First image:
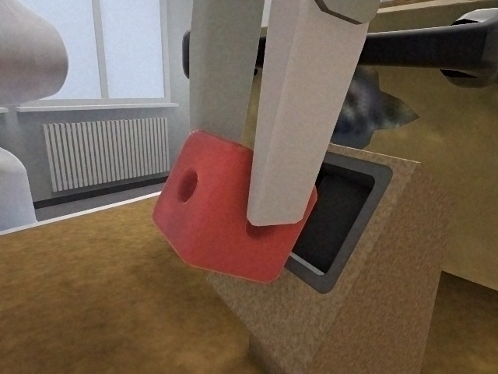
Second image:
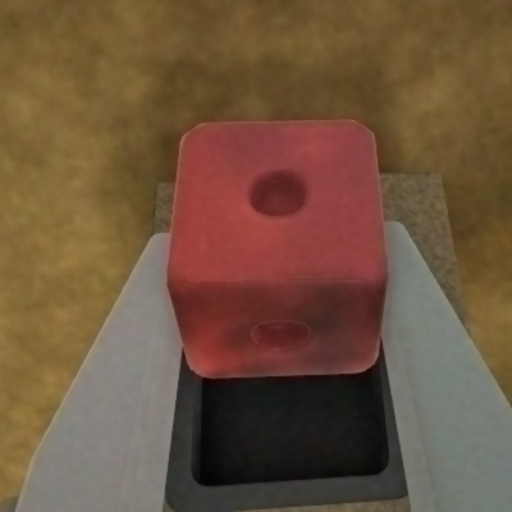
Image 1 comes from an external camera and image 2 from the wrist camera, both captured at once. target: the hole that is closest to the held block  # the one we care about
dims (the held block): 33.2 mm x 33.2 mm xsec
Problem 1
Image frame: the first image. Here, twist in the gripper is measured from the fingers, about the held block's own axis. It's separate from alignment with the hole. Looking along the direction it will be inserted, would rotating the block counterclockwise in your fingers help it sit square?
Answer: Yes
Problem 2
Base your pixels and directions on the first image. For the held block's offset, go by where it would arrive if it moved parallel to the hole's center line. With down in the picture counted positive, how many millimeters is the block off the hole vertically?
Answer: 10 mm
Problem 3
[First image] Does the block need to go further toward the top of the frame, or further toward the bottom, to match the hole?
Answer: Further toward the top
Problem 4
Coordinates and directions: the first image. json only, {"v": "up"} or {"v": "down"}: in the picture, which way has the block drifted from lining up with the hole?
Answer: {"v": "down"}
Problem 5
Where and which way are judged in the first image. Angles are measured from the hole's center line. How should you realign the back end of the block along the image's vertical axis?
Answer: Tilt it up
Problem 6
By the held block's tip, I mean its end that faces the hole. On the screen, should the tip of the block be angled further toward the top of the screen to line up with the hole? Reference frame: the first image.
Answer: No
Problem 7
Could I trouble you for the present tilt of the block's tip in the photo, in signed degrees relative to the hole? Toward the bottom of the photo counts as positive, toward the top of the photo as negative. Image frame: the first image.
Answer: -5°
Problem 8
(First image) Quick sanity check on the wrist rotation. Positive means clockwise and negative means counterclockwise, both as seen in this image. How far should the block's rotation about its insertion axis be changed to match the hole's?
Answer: -2°
